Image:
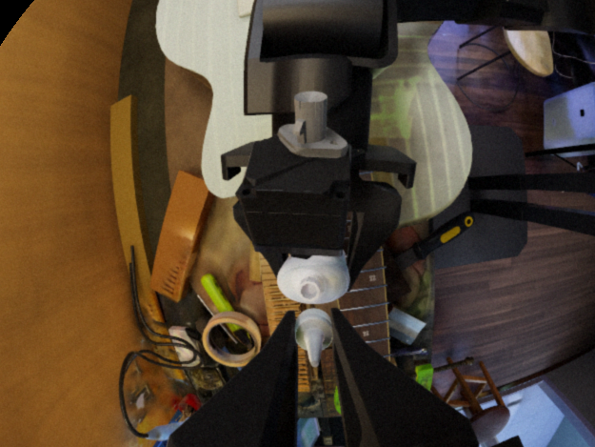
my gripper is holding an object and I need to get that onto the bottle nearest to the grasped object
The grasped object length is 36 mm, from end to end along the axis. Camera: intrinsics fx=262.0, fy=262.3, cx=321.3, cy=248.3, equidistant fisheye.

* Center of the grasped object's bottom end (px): [313, 325]
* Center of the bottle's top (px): [308, 291]
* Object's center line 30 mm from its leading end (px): [314, 356]
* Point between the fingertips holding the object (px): [313, 319]
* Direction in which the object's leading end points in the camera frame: [-0.04, -0.06, 1.00]
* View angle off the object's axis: 20 degrees
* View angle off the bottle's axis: 22 degrees
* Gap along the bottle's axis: 31.4 mm
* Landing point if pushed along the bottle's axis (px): [318, 298]
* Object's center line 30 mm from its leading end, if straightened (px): [307, 367]
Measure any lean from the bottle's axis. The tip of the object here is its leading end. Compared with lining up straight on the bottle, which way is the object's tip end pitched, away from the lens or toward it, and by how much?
Away from the lens, 9°
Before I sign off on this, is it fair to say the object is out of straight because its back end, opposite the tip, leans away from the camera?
No
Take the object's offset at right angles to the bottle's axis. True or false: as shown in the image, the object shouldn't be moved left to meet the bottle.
False
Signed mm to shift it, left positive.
5.8 mm
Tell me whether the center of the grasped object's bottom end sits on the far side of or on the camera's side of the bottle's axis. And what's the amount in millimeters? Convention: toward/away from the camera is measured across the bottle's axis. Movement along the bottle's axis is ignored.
Far side, 3.1 mm
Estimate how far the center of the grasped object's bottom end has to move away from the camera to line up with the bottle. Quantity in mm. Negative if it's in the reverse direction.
-3.1
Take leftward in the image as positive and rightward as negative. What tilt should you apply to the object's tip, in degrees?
-3°
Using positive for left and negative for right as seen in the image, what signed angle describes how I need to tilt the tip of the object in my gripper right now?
-3°
